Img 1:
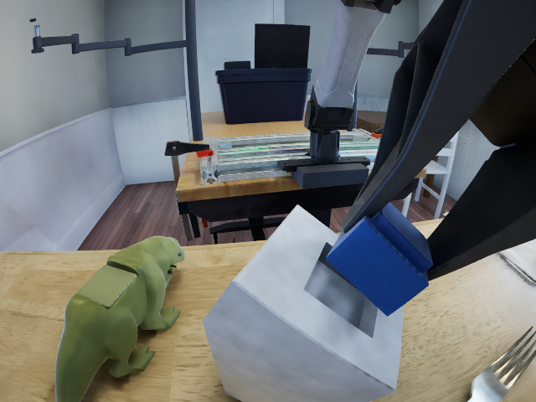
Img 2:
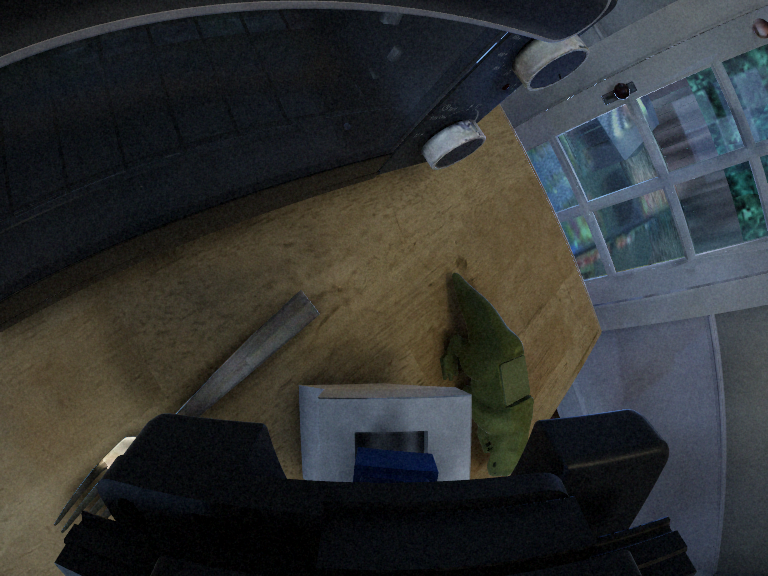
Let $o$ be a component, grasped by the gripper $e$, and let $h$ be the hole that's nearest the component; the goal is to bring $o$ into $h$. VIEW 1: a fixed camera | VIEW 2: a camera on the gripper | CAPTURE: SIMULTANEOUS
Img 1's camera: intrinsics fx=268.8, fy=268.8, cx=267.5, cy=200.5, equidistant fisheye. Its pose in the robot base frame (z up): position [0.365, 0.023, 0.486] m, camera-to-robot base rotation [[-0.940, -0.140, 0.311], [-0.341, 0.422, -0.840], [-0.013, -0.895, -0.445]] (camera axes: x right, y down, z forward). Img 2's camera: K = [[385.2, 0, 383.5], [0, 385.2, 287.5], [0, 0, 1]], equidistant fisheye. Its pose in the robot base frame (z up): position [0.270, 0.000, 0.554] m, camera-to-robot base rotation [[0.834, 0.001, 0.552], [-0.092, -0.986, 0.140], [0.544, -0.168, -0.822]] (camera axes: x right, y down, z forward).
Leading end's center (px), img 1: (363, 268)
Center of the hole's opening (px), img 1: (348, 286)
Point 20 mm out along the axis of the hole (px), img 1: (382, 256)
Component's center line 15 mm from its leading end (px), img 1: (390, 244)
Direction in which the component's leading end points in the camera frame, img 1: [-0.54, 0.71, 0.46]
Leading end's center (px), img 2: (391, 483)
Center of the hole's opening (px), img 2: (391, 466)
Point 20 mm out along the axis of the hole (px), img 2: (395, 481)
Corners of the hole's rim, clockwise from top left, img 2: (354, 432), (428, 430), (427, 497), (355, 499)
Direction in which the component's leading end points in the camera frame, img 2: [0.00, 0.05, 1.00]
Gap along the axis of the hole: 8 mm
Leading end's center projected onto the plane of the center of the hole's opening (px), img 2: (389, 477)
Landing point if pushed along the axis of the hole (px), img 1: (351, 279)
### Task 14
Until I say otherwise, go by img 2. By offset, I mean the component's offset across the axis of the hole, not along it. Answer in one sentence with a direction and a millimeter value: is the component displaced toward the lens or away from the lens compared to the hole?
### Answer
It is displaced 5 mm away from the lens.
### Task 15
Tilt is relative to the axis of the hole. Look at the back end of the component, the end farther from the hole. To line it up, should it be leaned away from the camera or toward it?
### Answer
Toward it
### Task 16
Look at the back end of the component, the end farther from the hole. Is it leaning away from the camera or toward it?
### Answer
Away
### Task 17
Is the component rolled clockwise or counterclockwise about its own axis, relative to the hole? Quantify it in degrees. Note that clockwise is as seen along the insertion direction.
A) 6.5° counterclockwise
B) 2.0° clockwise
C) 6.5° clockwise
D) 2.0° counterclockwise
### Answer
C
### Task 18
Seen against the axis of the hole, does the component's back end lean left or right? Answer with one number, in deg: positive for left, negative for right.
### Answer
4.2
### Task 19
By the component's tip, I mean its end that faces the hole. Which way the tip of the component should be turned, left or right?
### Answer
It should be turned to the left.
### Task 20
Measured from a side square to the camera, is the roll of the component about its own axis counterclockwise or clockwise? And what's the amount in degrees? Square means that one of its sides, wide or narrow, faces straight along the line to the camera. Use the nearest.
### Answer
8.8° clockwise
